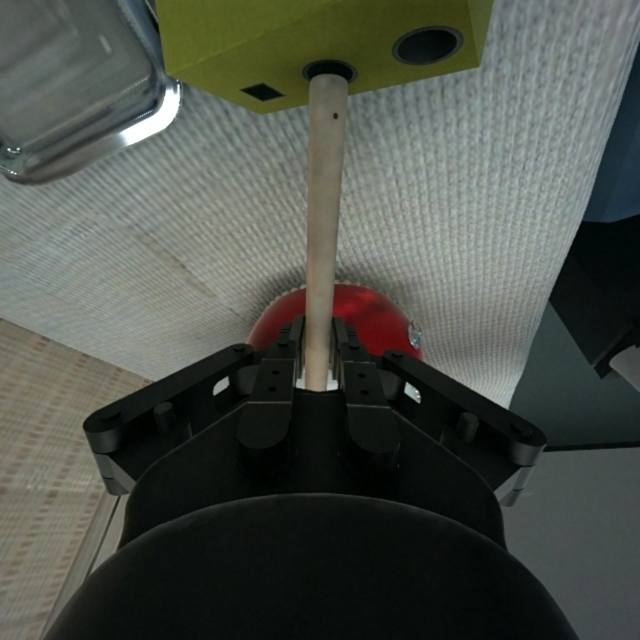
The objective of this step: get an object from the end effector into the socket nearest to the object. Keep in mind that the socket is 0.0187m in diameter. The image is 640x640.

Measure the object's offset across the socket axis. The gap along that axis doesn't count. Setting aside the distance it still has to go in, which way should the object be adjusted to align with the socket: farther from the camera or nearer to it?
Farther
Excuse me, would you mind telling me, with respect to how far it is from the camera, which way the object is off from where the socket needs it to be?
Too near the camera
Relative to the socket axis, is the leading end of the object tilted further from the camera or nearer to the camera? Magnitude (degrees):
Nearer, 6°
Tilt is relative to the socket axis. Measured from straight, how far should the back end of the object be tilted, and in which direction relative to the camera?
6°, toward the camera
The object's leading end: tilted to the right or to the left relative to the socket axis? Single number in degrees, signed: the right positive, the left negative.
1
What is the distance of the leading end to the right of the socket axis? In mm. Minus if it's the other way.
-0.2
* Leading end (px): (329, 78)
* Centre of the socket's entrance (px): (330, 74)
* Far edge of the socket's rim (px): (329, 84)
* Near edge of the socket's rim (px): (330, 62)
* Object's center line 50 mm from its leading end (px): (323, 213)
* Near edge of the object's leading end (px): (329, 71)
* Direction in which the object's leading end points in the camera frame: [0.04, -0.88, -0.48]
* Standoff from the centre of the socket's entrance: 2.9 mm
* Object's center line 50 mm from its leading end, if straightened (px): (324, 214)
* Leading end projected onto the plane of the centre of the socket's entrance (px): (329, 69)
